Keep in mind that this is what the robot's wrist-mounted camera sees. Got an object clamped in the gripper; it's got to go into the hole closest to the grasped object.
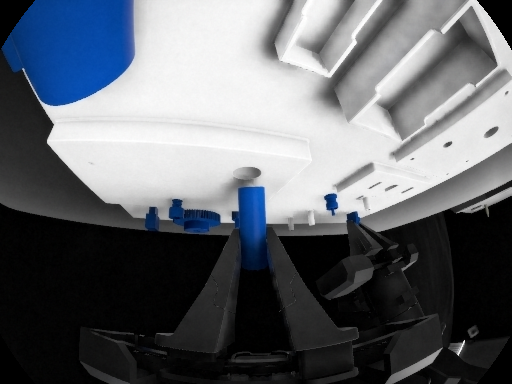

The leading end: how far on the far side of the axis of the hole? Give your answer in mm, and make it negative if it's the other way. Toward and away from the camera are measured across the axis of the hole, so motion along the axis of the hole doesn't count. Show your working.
Leading end at [251, 187], hole at [246, 173]
Gap along the axis ≈ 6.9 mm
Pushed straight in, it lands at [250, 176]
Its miss has a component of 3.1 px to the far side
Scale that way ≈ 0.73 px/mm
Offset = 3.1 / 0.73 = 4.2 mm
=> 4.2
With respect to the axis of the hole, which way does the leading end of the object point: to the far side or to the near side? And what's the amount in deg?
Near side, 21°
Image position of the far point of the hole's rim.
[247, 179]
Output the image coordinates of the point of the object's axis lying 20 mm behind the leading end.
[252, 220]
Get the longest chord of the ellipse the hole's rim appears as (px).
28 px
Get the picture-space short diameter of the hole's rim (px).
13 px
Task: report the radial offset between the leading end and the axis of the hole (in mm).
4.7 mm
